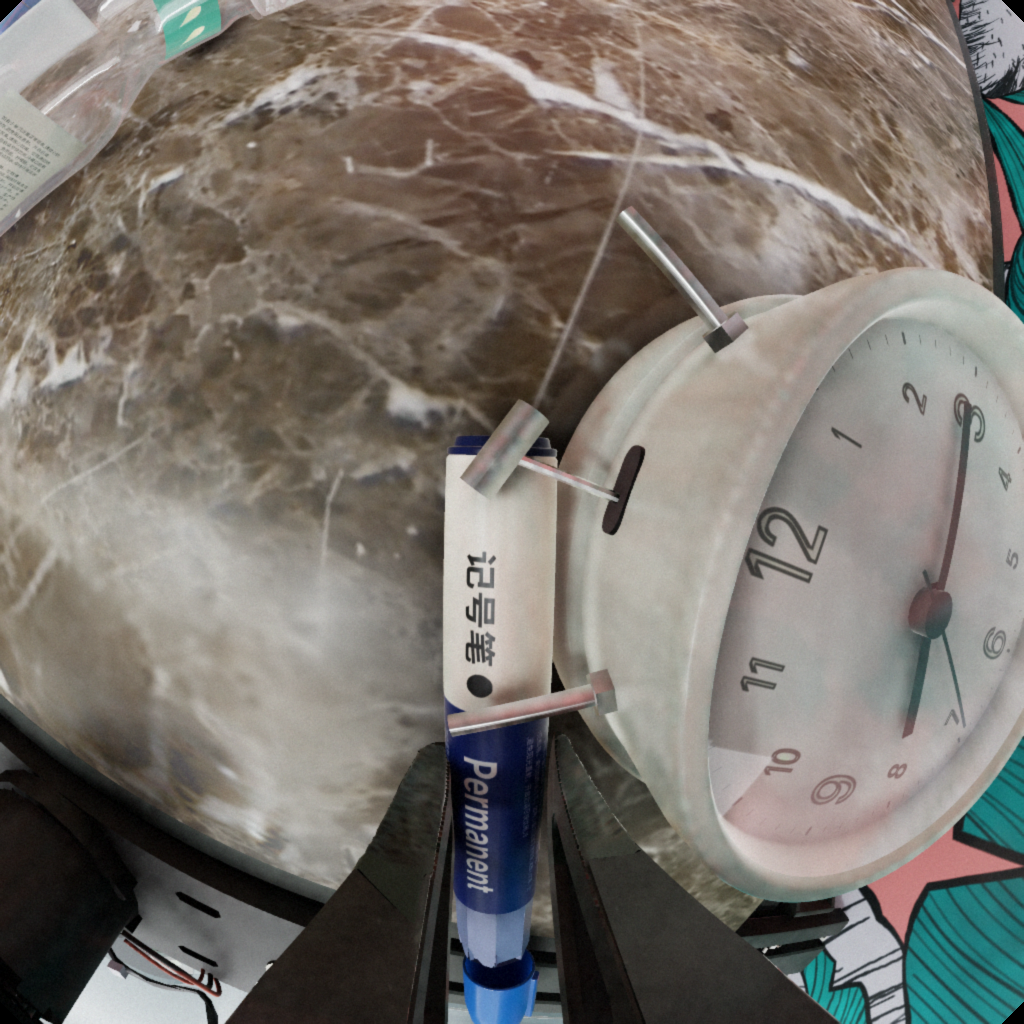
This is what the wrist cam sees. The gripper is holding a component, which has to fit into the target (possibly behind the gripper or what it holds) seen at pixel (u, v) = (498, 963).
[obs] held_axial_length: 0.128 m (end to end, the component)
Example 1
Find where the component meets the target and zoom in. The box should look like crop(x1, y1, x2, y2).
crop(330, 760, 590, 1020)
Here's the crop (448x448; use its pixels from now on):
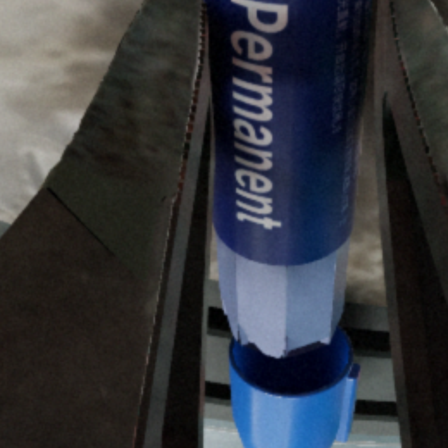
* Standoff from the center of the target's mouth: 14.2 mm
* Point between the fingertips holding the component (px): (283, 3)
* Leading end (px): (283, 313)
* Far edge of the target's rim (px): (292, 309)
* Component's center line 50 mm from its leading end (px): (285, 105)
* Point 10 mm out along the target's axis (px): (292, 320)
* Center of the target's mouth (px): (291, 350)
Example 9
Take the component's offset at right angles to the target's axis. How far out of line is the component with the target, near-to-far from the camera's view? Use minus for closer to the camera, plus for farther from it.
-1.7 mm
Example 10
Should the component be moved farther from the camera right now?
Yes
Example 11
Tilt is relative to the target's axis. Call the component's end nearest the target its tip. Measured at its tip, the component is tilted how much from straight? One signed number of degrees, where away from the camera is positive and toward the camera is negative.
+3°
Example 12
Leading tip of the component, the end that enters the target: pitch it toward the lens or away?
Toward the lens
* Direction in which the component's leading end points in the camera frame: [-0.03, 0.99, 0.12]
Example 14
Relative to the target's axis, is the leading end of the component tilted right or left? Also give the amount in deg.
Right, 1 deg
